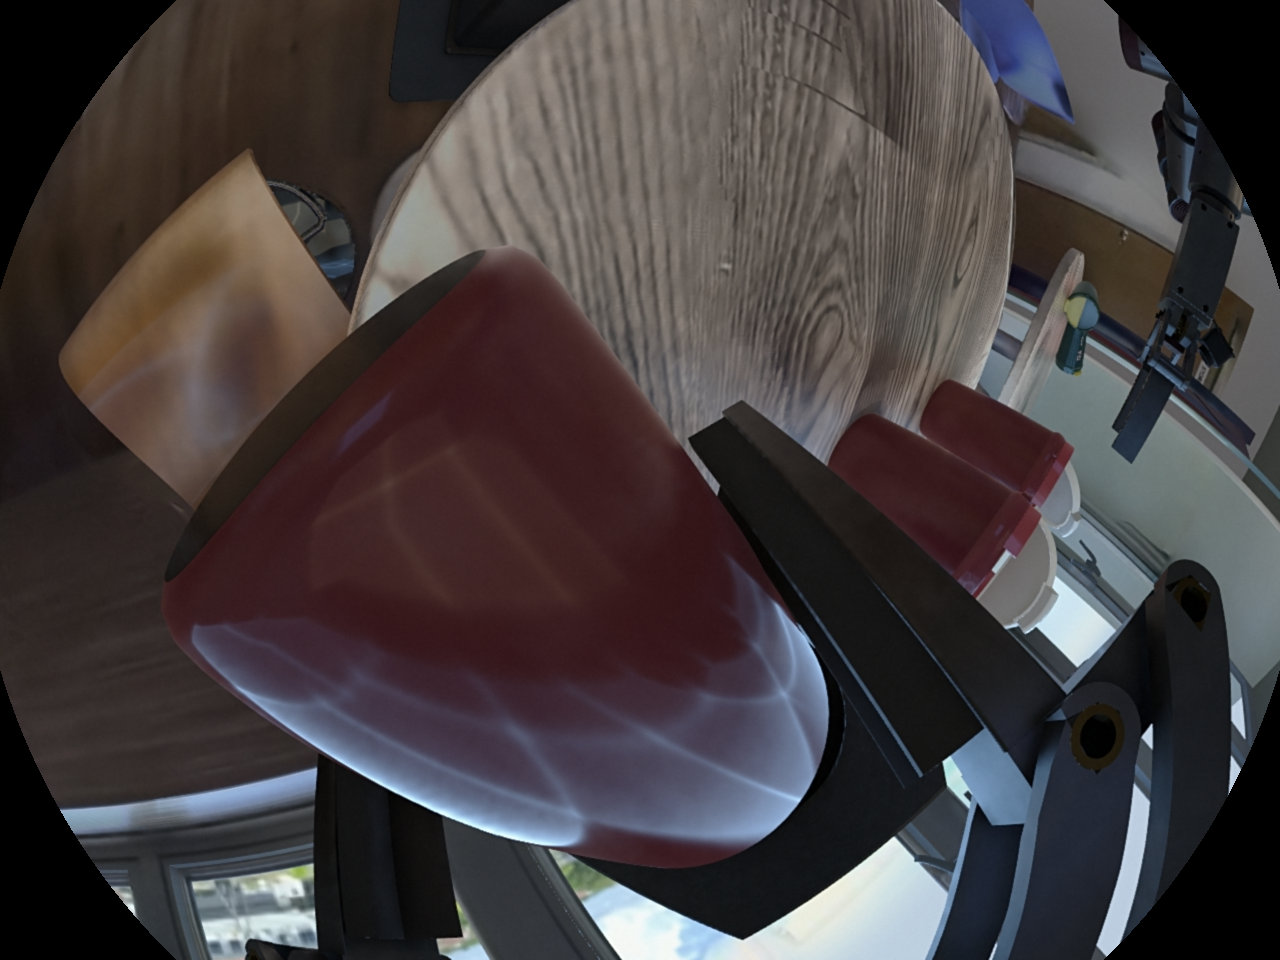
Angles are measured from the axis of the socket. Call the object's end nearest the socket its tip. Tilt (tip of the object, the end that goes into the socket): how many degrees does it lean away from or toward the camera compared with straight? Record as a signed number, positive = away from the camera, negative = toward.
-3°
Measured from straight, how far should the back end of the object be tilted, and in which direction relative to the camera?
3°, toward the camera
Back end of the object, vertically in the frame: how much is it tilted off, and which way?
12°, up
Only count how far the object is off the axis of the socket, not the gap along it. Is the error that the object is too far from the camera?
Yes
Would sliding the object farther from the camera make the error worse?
Yes
